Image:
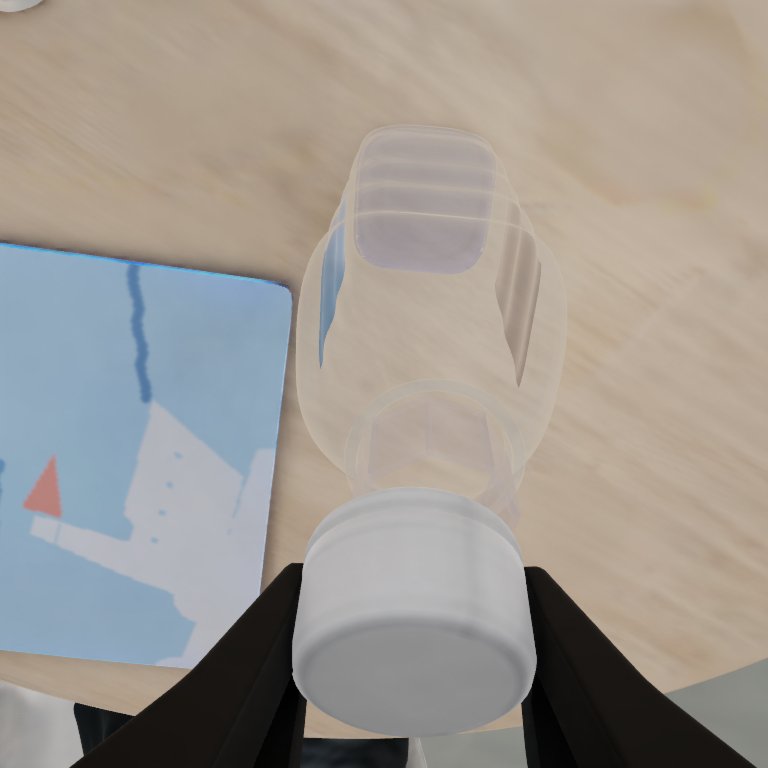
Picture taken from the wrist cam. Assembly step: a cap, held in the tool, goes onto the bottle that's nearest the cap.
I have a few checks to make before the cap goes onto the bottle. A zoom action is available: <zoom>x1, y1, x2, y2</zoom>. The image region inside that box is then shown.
<zoom>220, 340, 570, 690</zoom>
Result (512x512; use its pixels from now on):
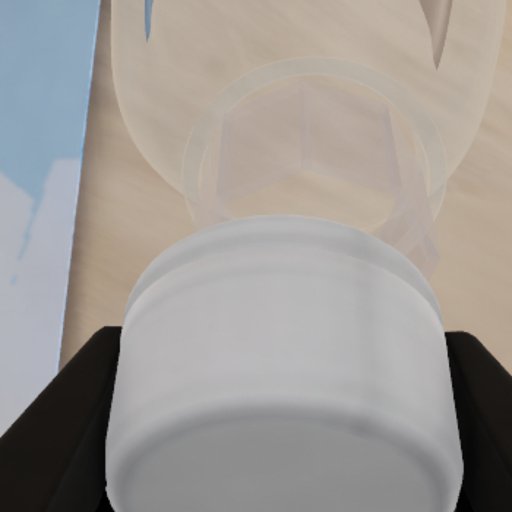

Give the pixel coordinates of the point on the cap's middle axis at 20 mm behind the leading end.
(280, 488)

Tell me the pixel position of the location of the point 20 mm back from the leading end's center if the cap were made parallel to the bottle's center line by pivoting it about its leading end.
(283, 462)

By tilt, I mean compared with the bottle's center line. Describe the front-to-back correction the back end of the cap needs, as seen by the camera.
Leaning toward the camera

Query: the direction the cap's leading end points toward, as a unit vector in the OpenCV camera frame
[0.04, -0.63, 0.78]

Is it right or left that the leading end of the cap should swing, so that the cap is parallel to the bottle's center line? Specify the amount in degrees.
left, 1°

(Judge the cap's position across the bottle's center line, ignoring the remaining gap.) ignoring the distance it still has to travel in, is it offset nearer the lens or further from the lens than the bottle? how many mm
further from the lens, 1.5 mm

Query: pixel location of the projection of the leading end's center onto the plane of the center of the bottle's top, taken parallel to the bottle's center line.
(282, 275)

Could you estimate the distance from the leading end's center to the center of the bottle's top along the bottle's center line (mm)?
5.4 mm

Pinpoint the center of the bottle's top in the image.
(313, 264)

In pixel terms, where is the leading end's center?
(282, 308)

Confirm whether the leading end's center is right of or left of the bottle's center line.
left

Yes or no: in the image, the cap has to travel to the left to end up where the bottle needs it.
No
